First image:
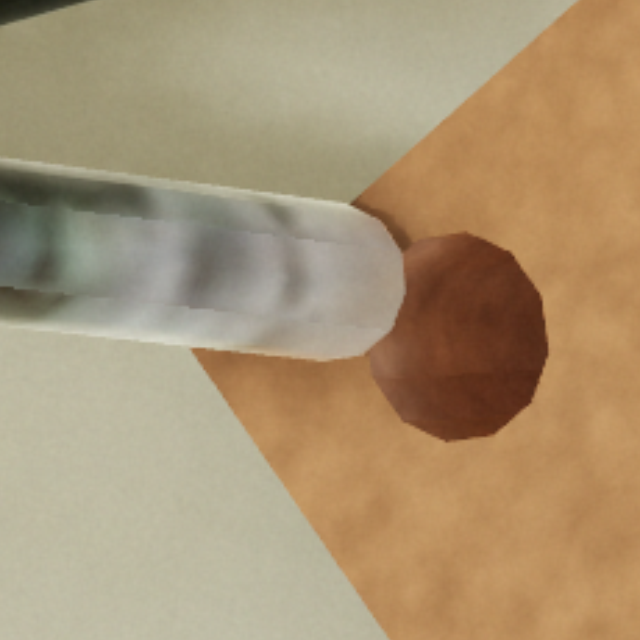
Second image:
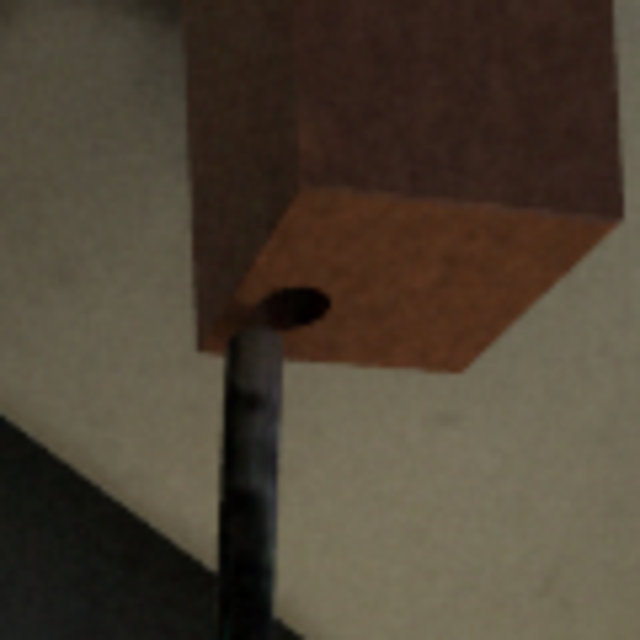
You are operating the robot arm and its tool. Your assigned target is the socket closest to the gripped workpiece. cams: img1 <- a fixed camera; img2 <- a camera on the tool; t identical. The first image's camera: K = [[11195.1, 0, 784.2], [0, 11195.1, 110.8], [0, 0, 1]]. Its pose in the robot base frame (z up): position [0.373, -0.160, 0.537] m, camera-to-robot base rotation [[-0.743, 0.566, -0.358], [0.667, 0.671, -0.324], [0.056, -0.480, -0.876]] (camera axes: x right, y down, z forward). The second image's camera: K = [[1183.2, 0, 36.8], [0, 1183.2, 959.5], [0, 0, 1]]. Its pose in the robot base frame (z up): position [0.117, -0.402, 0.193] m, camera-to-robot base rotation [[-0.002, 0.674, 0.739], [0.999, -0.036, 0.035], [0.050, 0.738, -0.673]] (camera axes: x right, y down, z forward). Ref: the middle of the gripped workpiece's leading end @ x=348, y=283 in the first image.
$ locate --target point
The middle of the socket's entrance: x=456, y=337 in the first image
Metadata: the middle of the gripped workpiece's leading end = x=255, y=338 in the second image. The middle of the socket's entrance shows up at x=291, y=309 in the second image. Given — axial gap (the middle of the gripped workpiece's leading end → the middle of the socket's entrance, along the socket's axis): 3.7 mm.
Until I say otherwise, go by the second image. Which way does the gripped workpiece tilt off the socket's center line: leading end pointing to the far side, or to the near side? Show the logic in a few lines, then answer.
If it were straight, the gripped workpiece would be seen about 61° from end-on
It's seen about 59° from end-on
Its rear end leans 61 - 59 = 2° to the near side, so its leading end points to the far side
Answer: Far side
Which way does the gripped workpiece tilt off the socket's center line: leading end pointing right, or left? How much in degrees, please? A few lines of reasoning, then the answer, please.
Leading end at x=255, y=338
30 mm back along its center line: x=248, y=540
If it were straight, that would be at x=263, y=542
The difference has a component of 15.2 px left
At about 7.11 px/mm, that's 15.2 / 7.11 = 2.1 mm
Its rear end leans asin(2.1 / 30) = 4° that way, so its leading end points right
Answer: 4° right
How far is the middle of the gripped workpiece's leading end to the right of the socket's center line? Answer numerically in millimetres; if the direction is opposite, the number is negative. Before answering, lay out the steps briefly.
Leading end at x=255, y=338, socket at x=291, y=309
Gap along the axis ≈ 3.7 mm
Pushed straight in, it lands at x=253, y=313
Its miss has a component of 38.1 px left
Scale that way ≈ 7.13 px/mm
Offset = 38.1 / 7.13 = 5.3 mm
Answer: -5.3
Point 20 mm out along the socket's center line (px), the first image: x=274, y=345
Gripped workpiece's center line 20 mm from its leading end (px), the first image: x=149, y=261
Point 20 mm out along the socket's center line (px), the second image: x=297, y=445
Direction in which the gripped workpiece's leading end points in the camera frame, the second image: [0.04, -1.00, 0.06]
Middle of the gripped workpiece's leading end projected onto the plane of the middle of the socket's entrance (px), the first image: x=381, y=282
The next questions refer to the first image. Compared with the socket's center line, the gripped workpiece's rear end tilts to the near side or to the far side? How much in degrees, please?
2° to the far side
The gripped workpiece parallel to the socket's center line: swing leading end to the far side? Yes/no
Yes
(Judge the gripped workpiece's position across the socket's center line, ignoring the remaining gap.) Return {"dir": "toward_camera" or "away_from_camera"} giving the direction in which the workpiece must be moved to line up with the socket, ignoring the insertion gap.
{"dir": "toward_camera"}
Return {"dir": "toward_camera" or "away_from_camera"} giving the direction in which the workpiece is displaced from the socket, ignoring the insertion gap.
{"dir": "away_from_camera"}
